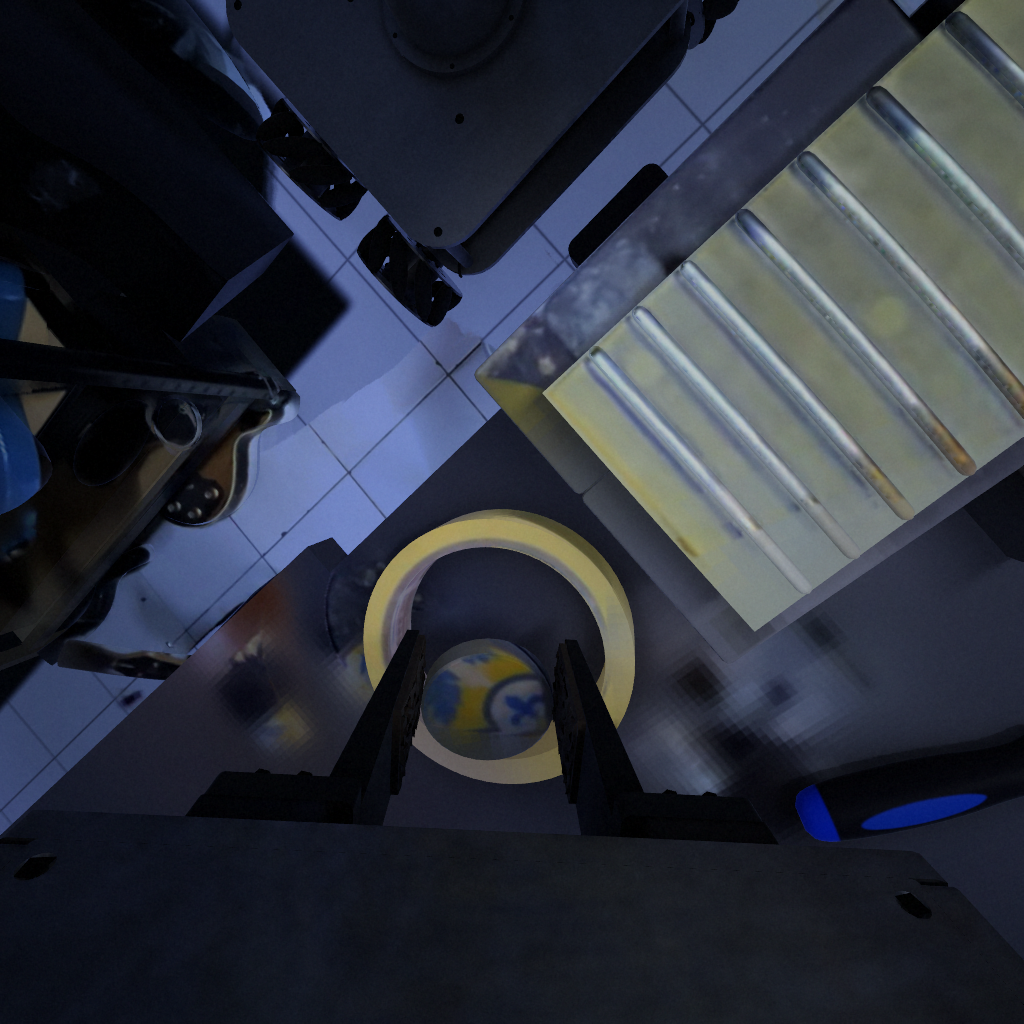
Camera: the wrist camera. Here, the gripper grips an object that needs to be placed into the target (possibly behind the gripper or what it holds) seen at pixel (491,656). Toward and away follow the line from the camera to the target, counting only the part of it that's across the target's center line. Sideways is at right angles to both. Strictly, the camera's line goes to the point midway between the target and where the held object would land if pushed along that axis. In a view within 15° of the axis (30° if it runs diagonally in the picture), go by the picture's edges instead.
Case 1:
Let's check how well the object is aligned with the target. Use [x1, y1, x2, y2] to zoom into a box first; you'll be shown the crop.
[340, 500, 750, 910]
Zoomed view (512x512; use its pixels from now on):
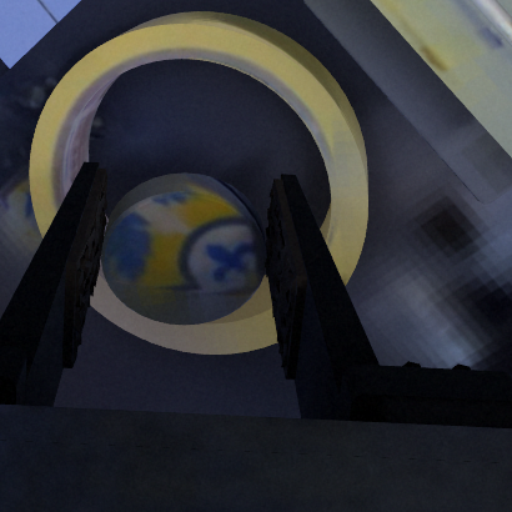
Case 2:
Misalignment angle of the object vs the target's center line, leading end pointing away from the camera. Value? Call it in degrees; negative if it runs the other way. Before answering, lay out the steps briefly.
Leading end at [185, 236]
10 mm back along its center line: [184, 260]
If it were straight, that would be at [175, 254]
The difference has a component of 2.3 px farther from the camera
At about 3.35 px/mm, that's 2.3 / 3.35 = 0.7 mm
Its tail end leans asin(0.7 / 10) = 4° that way, so its leading end points closer to the camera
So: -4
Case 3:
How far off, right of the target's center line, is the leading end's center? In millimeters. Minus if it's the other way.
4.5
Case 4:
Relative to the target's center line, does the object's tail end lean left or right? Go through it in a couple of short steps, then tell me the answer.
Leading end at [185, 236]
10 mm back along its center line: [184, 260]
If it were straight, that would be at [175, 254]
The difference has a component of 10.9 px right
At about 3.81 px/mm, that's 10.9 / 3.81 = 2.9 mm
Its tail end leans asin(2.9 / 10) = 17° that way, so its leading end points left
So: right
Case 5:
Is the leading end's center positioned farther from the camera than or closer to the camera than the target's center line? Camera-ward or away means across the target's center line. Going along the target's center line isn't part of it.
farther
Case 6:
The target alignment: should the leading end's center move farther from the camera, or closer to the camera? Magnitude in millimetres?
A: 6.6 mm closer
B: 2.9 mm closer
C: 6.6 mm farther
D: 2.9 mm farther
A
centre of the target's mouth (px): [189, 195]
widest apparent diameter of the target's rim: 282 px
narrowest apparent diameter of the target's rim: 253 px
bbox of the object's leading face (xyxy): [108, 170, 261, 296]
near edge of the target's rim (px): [254, 77]
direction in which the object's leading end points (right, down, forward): [-0.02, -0.35, 0.94]
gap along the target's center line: 9.0 mm
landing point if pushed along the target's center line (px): [193, 221]
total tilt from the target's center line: 17°
